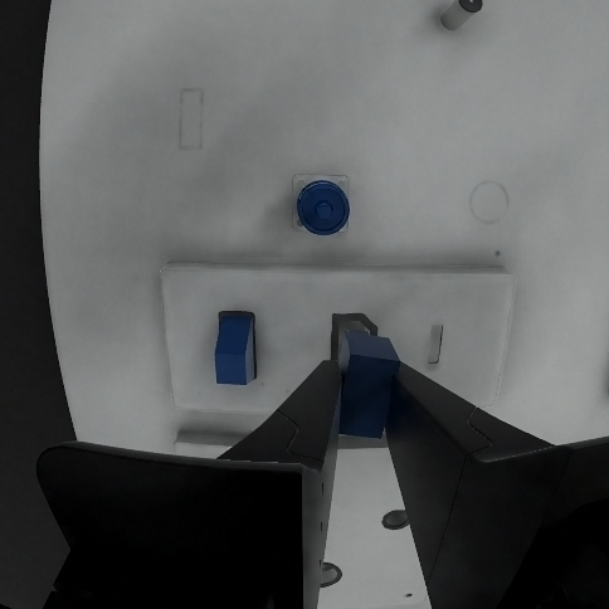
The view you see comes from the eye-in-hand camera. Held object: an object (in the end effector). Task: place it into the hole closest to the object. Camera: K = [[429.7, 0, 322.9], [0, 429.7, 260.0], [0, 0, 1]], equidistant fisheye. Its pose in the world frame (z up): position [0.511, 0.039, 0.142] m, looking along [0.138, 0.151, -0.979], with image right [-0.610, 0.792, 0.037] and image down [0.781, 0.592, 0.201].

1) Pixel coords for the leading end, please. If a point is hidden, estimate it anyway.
[355, 357]
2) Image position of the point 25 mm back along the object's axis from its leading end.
[365, 395]
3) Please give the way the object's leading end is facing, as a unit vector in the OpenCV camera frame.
[-0.02, -0.15, 0.99]
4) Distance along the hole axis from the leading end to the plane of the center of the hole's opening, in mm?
13.3 mm
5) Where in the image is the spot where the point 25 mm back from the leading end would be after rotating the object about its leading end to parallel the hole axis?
[366, 400]
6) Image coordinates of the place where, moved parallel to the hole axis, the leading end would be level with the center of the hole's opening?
[351, 340]
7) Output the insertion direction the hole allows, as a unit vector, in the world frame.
[0.00, 0.00, -1.00]
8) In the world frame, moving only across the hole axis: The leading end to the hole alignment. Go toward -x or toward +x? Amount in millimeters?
+x, 1.6 mm
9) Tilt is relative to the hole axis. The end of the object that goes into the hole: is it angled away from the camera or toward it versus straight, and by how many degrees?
Away from the camera, 3°
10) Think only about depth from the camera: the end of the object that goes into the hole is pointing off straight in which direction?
Away from the camera
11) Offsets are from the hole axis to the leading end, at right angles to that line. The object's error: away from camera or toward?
Toward the camera.
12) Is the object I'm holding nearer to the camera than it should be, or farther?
It's nearer than it should be.
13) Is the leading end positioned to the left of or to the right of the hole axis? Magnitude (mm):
left, 0.1 mm
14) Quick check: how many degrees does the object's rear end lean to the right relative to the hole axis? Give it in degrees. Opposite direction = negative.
0
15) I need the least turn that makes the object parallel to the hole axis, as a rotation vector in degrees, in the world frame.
[-3, 2, 0]
